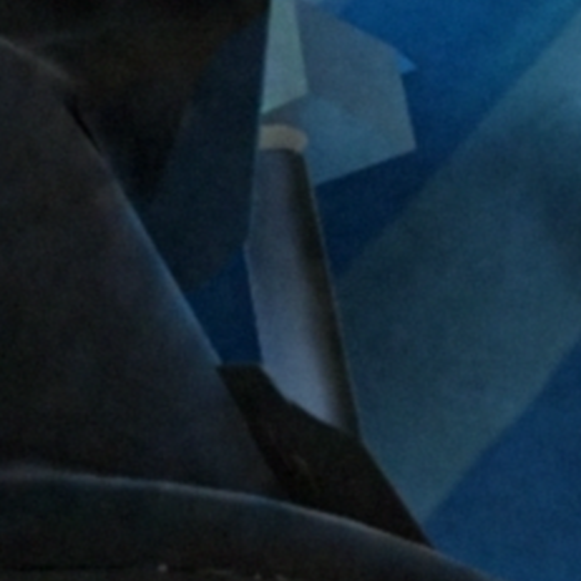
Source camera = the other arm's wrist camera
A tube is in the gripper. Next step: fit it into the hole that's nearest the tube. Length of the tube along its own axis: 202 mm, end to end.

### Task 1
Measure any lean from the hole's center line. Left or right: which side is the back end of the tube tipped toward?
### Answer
Right
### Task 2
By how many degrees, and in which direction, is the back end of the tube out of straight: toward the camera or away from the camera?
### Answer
3°, away from the camera
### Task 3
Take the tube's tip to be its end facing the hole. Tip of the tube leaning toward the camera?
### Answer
Yes
